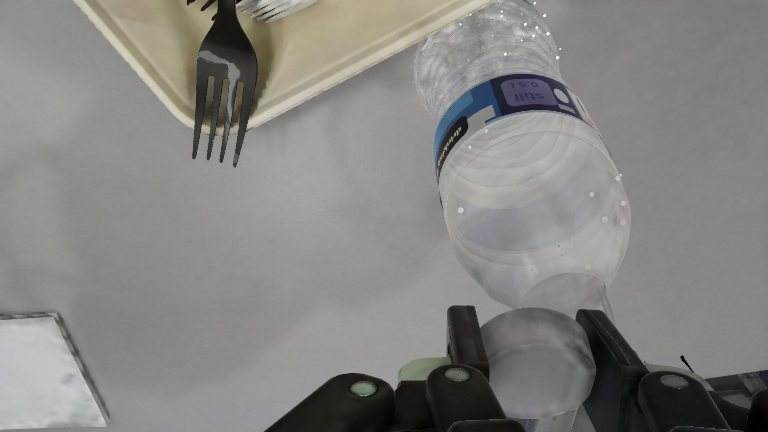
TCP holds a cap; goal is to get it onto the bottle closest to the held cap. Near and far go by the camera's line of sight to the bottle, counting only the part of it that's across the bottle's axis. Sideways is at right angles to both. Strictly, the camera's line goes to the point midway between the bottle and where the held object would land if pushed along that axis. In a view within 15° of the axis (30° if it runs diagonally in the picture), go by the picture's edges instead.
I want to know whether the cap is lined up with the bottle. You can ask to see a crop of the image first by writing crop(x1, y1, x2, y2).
crop(320, 122, 630, 432)
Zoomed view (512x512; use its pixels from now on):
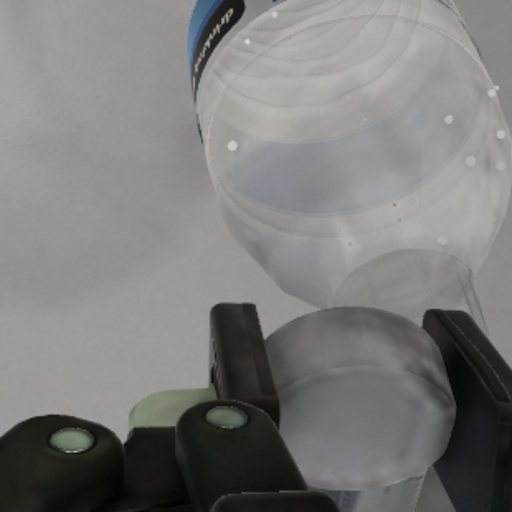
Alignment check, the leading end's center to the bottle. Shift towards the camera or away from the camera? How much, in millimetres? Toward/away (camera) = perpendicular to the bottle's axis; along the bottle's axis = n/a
away, 11.9 mm
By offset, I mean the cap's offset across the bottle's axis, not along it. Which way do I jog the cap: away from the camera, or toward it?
away
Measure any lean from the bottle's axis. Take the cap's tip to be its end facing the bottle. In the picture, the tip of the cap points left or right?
right
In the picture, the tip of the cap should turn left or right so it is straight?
left
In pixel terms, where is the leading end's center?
(343, 370)
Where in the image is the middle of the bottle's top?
(417, 338)
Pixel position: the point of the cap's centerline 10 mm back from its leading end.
(353, 422)
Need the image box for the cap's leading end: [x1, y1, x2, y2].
[247, 302, 441, 430]
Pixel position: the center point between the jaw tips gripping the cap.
(333, 360)
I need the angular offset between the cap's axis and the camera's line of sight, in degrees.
50°
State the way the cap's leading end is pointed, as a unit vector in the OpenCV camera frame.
[0.04, -0.61, 0.79]
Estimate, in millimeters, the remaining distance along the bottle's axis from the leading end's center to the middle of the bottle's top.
12.3 mm
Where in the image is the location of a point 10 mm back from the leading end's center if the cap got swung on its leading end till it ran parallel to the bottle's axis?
(356, 423)
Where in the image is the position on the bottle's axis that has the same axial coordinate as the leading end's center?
(437, 396)
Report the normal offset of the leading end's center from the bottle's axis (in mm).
17.4 mm
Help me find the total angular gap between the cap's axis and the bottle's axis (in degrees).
3°
